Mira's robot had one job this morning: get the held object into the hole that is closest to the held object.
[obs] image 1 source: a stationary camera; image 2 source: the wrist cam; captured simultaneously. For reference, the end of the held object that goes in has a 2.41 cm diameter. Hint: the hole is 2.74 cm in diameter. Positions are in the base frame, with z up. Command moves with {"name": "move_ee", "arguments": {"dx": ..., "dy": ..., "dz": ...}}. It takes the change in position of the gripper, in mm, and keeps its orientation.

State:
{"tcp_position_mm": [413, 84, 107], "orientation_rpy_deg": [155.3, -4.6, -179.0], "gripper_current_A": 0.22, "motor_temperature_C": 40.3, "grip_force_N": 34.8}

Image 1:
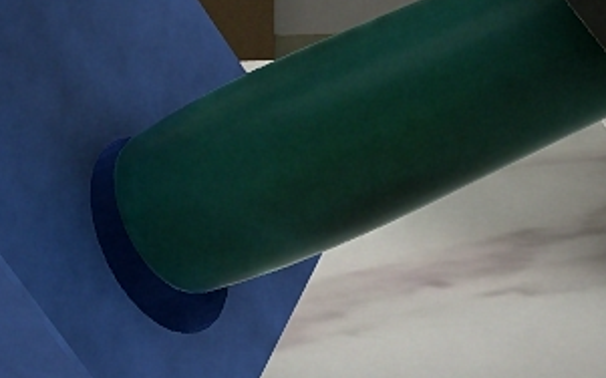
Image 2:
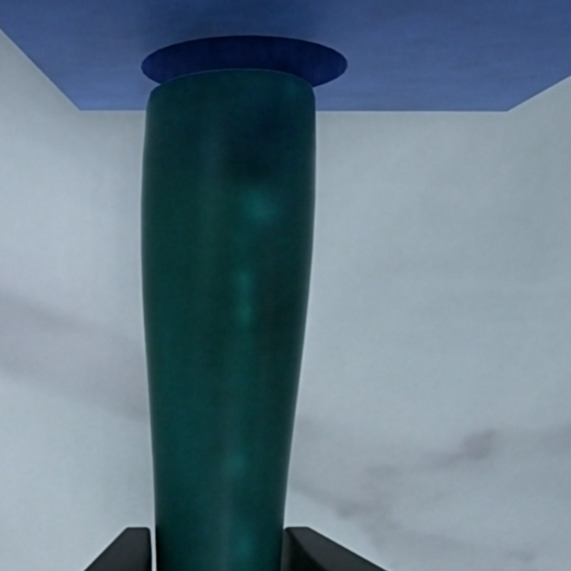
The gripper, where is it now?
[413, 84, 107]
